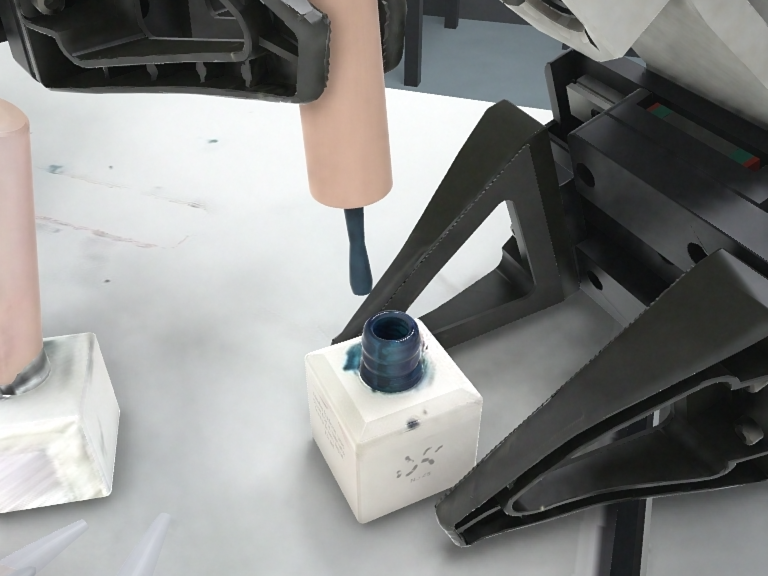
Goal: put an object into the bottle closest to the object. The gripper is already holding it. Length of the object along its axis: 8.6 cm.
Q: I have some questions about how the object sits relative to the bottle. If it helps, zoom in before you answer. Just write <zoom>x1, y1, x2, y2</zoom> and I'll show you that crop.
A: <zoom>240, 200, 450, 410</zoom>
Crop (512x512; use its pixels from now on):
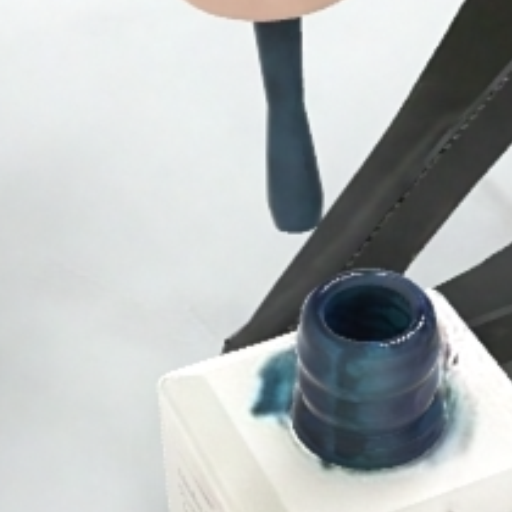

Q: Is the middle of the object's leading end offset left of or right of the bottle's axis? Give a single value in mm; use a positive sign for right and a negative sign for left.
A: -5.9

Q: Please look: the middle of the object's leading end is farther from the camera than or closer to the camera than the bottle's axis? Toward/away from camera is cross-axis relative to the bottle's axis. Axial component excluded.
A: Farther

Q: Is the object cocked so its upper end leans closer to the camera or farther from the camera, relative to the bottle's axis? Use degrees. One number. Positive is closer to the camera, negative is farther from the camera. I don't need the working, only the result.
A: -1

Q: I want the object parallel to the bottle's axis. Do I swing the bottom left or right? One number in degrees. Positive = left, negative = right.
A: 3

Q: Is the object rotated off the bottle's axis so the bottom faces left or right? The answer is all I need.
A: Right

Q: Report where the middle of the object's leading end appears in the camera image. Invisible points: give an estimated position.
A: (298, 227)

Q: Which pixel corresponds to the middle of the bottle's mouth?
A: (368, 307)

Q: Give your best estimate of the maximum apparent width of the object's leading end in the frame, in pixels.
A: 52 px

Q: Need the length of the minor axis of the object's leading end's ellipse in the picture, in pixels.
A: 31 px

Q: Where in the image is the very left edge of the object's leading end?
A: (271, 229)

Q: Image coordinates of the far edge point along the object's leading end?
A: (298, 211)

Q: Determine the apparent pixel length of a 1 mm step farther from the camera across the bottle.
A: 7.8

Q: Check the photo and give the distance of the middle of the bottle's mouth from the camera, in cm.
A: 15.4 cm

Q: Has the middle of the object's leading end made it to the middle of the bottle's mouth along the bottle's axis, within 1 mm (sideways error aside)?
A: No

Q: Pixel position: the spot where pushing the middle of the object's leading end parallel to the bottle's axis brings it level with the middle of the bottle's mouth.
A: (299, 274)
